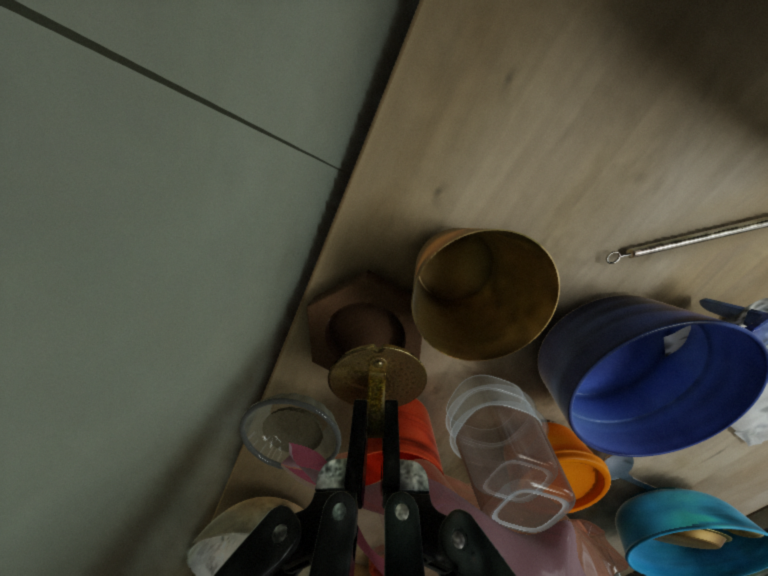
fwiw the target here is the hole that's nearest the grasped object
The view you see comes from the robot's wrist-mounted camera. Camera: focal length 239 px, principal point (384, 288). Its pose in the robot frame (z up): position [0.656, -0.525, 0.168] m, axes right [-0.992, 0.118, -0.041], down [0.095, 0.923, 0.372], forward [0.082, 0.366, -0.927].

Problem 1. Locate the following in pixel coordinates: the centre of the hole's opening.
(365, 339)

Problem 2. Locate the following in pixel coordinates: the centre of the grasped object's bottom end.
(378, 376)

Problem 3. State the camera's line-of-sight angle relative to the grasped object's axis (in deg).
53

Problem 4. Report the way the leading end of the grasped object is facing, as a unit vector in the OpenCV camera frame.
[-0.04, -0.54, 0.84]

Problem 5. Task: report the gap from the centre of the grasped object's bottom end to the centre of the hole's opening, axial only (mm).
34.3

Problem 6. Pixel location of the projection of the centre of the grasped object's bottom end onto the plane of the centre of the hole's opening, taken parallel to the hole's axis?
(380, 343)

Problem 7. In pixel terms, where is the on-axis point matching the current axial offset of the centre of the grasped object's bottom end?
(358, 371)

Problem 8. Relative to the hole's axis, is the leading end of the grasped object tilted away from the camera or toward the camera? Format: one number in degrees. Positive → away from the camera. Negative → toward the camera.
-10

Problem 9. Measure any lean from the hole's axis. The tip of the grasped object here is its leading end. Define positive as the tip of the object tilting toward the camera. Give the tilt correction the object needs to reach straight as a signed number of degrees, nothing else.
-10

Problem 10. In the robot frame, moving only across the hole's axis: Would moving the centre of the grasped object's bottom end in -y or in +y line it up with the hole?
-y

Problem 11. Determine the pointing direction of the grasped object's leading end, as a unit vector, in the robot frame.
[0.06, -0.20, -0.98]

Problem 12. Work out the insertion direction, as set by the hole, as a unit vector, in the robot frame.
[0.00, 0.00, -1.00]

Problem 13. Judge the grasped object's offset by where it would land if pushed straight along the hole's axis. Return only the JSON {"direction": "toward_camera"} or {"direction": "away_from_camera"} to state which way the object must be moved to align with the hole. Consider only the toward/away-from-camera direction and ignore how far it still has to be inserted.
{"direction": "toward_camera"}

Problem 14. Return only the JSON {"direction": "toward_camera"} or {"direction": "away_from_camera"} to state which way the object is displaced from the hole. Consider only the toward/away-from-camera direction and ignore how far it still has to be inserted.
{"direction": "away_from_camera"}

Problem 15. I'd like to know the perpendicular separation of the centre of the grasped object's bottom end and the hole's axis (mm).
12.3

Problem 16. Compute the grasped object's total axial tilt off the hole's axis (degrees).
12
